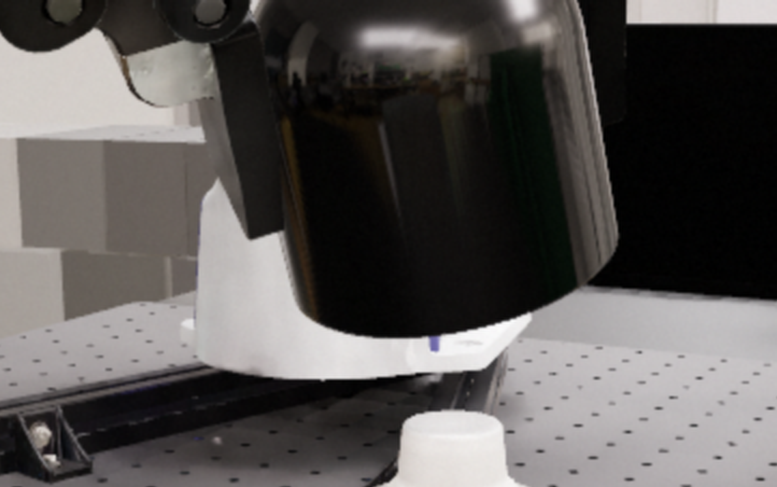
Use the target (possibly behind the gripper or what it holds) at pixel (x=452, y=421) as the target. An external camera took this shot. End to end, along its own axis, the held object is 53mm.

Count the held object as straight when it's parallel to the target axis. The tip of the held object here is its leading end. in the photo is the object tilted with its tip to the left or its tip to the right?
right
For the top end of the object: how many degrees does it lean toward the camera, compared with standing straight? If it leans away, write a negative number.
+16.0°
